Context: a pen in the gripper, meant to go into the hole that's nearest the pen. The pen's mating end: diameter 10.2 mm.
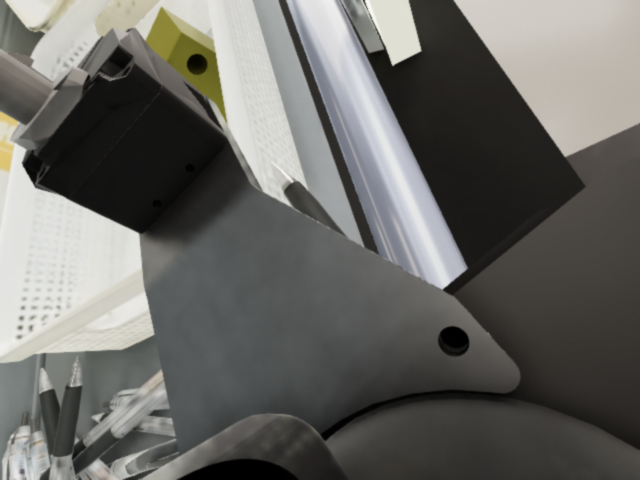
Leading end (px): (271, 163)
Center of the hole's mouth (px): (197, 64)
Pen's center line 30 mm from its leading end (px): (311, 212)
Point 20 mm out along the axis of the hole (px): (209, 80)
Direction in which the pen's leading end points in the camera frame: [-0.59, -0.74, 0.32]
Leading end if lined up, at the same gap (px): (268, 159)
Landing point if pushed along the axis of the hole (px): (200, 68)
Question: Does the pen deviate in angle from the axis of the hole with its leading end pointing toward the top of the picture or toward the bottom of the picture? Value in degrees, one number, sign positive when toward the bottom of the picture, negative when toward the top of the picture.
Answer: -12
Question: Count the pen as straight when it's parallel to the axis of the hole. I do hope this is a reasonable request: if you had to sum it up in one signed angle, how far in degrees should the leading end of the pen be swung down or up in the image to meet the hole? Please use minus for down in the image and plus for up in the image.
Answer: -12°
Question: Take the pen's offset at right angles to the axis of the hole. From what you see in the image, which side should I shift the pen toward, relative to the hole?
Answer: The left
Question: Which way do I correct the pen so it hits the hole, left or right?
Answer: left
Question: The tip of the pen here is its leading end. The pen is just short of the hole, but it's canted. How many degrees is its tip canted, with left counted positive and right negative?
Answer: +7°
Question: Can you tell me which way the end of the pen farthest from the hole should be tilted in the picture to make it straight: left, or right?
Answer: Left
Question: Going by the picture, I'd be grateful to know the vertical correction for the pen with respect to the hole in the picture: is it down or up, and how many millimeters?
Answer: Up, 2.5 mm
